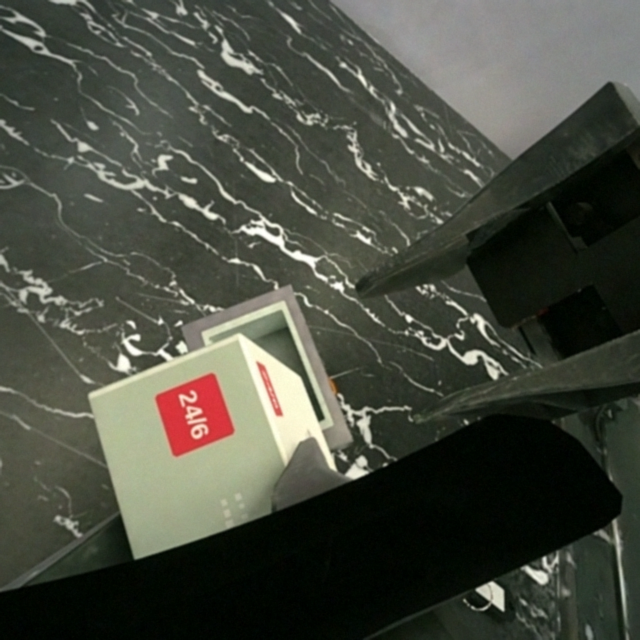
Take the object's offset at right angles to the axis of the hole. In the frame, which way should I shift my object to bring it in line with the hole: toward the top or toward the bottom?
top
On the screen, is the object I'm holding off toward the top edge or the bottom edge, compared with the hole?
bottom
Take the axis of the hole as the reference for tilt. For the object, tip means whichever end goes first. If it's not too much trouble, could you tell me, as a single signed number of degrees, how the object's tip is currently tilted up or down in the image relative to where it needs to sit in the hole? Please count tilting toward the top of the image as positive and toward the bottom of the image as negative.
+6°
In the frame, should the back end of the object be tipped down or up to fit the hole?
up
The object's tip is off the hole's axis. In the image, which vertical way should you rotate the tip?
Down
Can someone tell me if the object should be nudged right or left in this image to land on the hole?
It should be nudged left.
